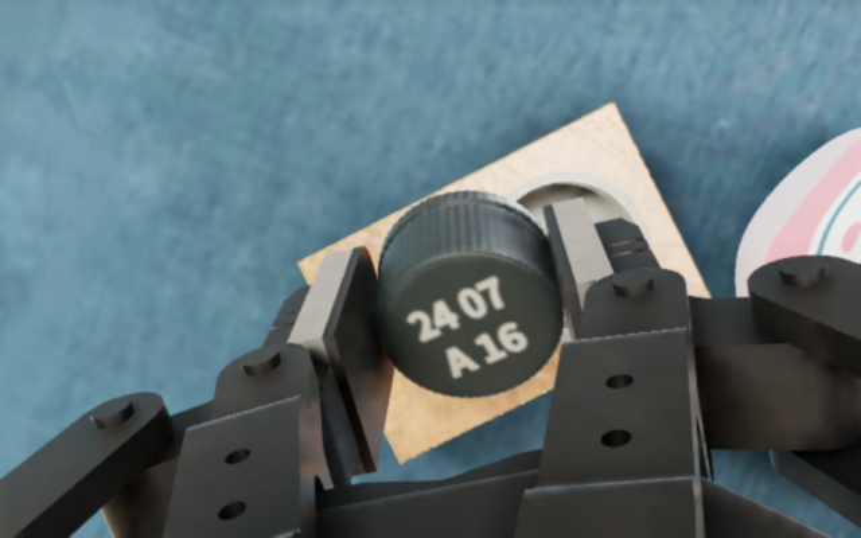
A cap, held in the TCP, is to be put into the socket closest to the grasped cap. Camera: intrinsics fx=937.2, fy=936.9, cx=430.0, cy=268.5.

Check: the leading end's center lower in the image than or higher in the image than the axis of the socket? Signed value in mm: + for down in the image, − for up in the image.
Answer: 0
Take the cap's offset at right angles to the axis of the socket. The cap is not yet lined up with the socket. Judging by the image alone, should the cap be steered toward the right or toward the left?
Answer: Toward the right
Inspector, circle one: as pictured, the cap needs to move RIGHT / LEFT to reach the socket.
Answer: Right
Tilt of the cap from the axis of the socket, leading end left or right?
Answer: left
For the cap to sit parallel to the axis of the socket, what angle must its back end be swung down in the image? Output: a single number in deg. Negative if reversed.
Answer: -29
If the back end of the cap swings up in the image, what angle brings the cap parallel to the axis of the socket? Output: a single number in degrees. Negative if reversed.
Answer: 29
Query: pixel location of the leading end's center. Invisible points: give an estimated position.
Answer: (466, 267)
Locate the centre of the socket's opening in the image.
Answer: (566, 258)
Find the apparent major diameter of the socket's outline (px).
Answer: 153 px
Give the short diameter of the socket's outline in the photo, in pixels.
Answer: 151 px
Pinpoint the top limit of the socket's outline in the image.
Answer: (567, 181)
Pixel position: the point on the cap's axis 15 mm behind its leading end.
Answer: (470, 317)
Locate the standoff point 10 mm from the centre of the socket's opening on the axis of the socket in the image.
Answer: (571, 260)
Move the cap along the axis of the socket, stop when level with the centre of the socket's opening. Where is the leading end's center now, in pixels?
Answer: (465, 259)
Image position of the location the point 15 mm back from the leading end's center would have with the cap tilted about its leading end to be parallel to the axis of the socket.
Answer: (467, 272)
